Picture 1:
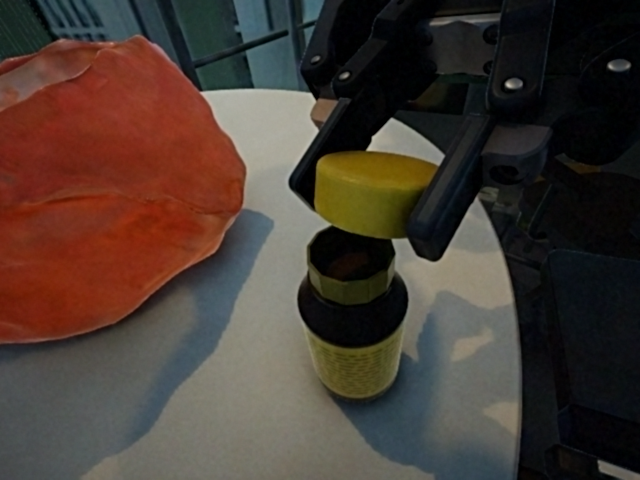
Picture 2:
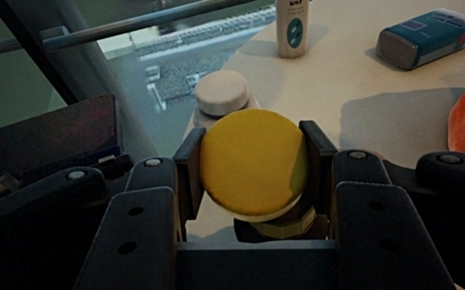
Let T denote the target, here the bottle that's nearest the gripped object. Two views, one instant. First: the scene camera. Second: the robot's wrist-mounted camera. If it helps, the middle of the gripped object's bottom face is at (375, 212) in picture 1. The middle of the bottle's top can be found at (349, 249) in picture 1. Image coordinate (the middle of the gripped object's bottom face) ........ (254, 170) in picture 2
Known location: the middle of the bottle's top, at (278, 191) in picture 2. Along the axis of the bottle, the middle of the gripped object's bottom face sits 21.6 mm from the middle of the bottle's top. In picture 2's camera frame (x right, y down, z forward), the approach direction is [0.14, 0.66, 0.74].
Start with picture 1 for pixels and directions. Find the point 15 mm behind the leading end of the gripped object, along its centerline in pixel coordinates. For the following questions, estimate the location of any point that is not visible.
(382, 168)

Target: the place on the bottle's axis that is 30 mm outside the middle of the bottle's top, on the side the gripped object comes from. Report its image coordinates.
(345, 186)

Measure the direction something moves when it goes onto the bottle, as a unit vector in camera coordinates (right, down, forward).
[0.11, 0.72, 0.68]

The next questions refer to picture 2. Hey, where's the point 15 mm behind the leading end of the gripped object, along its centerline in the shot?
(253, 157)

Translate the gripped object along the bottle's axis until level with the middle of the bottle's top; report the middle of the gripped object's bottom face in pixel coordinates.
(258, 197)

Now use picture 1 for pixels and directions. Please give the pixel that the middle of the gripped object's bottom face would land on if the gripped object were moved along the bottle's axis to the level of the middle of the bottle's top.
(374, 255)

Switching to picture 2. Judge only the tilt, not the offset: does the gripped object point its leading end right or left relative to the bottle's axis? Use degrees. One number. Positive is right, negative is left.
-2.8

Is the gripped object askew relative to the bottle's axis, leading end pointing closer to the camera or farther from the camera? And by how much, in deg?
Farther, 17.4°

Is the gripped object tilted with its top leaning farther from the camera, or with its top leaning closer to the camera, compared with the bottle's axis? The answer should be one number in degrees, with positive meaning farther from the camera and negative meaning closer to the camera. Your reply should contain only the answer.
-17.4

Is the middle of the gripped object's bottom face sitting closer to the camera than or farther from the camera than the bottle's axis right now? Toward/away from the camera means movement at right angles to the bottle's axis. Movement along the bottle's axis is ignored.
Closer

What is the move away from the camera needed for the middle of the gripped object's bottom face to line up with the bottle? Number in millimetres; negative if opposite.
3

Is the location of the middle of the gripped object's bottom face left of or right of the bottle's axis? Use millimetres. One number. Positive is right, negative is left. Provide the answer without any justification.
-10

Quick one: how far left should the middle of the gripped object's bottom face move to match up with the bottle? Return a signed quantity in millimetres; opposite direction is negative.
-10
